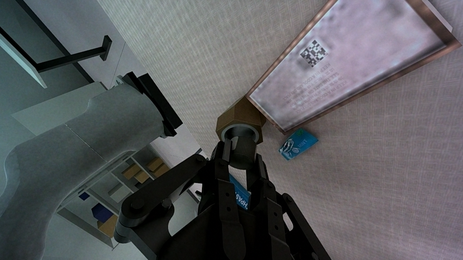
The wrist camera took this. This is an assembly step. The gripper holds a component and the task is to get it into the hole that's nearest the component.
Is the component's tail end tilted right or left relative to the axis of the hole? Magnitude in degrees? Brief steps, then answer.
Leading end at [243, 144]
20 mm back along its center line: [239, 160]
If it were straight, that would be at [243, 160]
The difference has a component of 3.7 px left
At about 0.98 px/mm, that's 3.7 / 0.98 = 3.8 mm
Its tail end leans asin(3.8 / 20) = 11° that way, so its leading end points right
Answer: Left, 11°

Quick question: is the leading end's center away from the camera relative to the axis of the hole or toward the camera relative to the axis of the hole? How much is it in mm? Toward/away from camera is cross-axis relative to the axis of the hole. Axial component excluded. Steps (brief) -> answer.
Leading end at [243, 144], hole at [239, 137]
Gap along the axis ≈ 7.3 mm
Pushed straight in, it lands at [243, 139]
Its miss has a component of 2.5 px away from the camera
Scale that way ≈ 0.57 px/mm
Offset = 2.5 / 0.57 = 4.4 mm
Answer: Away, 4.4 mm

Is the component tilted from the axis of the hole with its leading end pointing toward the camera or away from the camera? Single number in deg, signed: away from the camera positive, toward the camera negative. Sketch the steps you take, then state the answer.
Leading end at [243, 144]
20 mm back along its center line: [239, 160]
If it were straight, that would be at [243, 160]
The difference has a component of 0.1 px away from the camera
At about 0.52 px/mm, that's 0.1 / 0.52 = 0.2 mm
Its tail end leans asin(0.2 / 20) = 1° that way, so its leading end points toward the camera
Answer: -1
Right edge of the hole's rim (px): [255, 137]
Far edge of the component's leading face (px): [243, 152]
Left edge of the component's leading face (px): [230, 142]
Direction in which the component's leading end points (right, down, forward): [0.23, -0.73, 0.65]
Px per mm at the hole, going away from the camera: 0.6
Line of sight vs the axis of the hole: 50°
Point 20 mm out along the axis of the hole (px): [239, 151]
